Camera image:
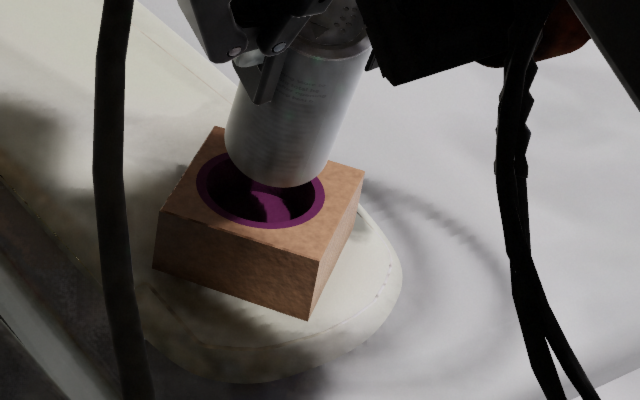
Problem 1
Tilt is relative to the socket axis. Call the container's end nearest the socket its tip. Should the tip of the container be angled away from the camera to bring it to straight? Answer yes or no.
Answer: no
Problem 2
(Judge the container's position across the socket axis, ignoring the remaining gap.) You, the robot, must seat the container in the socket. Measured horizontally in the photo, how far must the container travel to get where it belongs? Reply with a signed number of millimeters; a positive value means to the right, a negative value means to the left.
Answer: -3.3 mm
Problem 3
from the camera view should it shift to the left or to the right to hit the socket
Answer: to the left
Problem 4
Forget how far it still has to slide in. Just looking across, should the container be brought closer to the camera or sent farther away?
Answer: farther away
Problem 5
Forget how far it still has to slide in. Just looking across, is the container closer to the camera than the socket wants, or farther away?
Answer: closer
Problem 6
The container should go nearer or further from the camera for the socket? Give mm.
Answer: Further, 5.3 mm.
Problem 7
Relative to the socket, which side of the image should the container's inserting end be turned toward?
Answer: Right
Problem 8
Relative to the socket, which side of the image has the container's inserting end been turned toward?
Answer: Left
